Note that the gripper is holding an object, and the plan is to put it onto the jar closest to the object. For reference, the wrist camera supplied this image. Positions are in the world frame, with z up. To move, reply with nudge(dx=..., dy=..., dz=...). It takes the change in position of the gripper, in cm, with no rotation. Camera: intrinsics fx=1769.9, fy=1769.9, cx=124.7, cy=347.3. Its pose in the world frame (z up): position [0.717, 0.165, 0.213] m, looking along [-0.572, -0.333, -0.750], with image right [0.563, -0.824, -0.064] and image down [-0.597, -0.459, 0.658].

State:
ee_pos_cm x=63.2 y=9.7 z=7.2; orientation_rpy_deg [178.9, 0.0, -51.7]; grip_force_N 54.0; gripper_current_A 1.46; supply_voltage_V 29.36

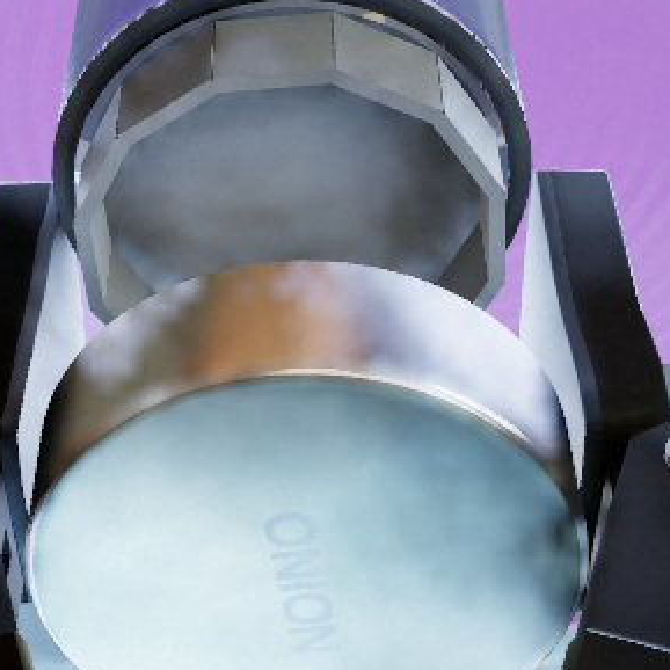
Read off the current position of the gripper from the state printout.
x=63.2 y=9.7 z=7.2
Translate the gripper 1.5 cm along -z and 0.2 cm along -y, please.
nudge(dx=0.0, dy=-0.2, dz=-1.5)
